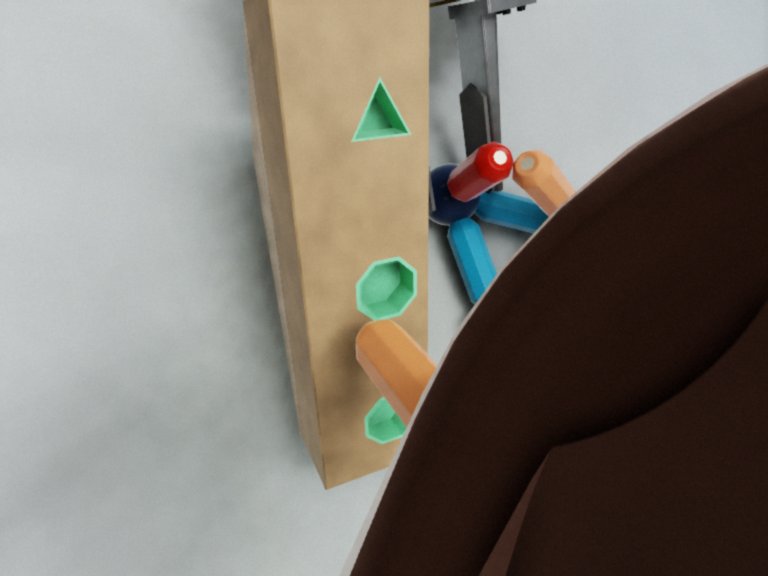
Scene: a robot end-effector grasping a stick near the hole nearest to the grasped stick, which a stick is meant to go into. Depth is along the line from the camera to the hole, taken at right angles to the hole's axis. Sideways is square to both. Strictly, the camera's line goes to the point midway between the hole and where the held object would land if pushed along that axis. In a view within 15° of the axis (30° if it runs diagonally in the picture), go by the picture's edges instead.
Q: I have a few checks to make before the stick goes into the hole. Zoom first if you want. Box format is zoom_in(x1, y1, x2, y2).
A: zoom_in(250, 190, 480, 420)
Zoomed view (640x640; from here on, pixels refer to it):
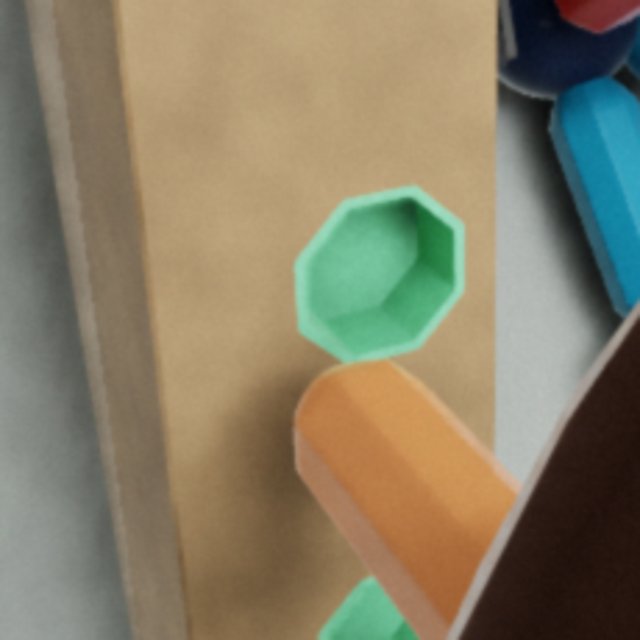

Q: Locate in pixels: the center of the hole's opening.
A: (382, 277)

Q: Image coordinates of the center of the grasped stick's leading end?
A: (341, 403)

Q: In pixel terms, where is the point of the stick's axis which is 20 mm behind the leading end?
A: (413, 488)

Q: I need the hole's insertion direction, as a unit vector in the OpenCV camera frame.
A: [-0.41, -0.39, 0.82]

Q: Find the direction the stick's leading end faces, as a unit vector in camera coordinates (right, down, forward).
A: [-0.42, -0.40, 0.82]

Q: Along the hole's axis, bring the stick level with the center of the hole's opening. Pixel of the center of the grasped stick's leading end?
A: (295, 348)
